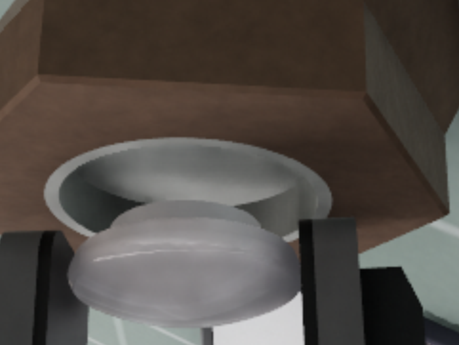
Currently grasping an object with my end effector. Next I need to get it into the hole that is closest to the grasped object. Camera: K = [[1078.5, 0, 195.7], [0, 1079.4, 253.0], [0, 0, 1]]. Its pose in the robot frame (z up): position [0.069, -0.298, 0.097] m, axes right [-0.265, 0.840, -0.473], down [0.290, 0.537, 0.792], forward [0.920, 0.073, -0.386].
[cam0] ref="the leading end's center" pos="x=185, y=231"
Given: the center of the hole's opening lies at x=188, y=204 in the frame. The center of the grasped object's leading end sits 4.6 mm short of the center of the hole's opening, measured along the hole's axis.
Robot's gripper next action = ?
Move the object 0.0020 m away from the camera. Then push it straight in.

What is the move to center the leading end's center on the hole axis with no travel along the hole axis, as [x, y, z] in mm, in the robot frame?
[1.9, 0.7, -0.2]

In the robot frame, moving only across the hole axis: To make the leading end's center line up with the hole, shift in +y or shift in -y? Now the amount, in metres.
+y, 0.0007 m

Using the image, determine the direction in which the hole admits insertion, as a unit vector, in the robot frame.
[0.06, -0.45, -0.89]
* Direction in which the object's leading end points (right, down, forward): [0.00, -0.93, 0.37]
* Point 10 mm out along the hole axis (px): x=185, y=275
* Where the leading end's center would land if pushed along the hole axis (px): x=186, y=198
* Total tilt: 2°
